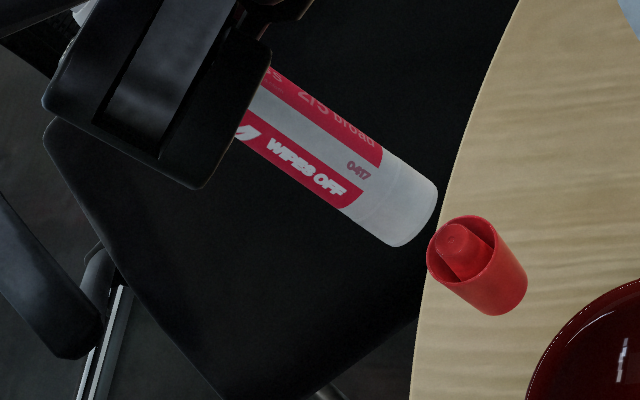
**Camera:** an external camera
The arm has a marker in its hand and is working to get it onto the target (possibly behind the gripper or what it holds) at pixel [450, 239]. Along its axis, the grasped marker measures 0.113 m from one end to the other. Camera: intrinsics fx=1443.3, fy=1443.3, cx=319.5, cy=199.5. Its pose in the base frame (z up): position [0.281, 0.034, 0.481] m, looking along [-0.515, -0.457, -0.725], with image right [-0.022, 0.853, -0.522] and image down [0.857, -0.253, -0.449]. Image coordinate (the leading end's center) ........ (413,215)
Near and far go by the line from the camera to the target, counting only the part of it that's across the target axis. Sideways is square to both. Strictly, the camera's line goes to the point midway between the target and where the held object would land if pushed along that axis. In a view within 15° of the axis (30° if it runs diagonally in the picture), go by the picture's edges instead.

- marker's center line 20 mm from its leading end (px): (348,170)
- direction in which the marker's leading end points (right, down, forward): [0.77, 0.53, 0.36]
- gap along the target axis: 6 mm
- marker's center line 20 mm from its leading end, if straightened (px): (371,176)
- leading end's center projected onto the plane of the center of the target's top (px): (425,227)
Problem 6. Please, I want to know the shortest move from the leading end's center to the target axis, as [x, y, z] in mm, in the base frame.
[5.3, 6.7, 0.0]
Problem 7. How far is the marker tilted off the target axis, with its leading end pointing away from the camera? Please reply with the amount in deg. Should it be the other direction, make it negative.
-25
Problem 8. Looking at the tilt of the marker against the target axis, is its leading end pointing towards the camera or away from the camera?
towards
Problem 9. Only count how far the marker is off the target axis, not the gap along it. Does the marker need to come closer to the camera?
Yes.
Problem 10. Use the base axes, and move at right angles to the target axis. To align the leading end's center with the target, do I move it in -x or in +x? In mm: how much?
5 mm +x
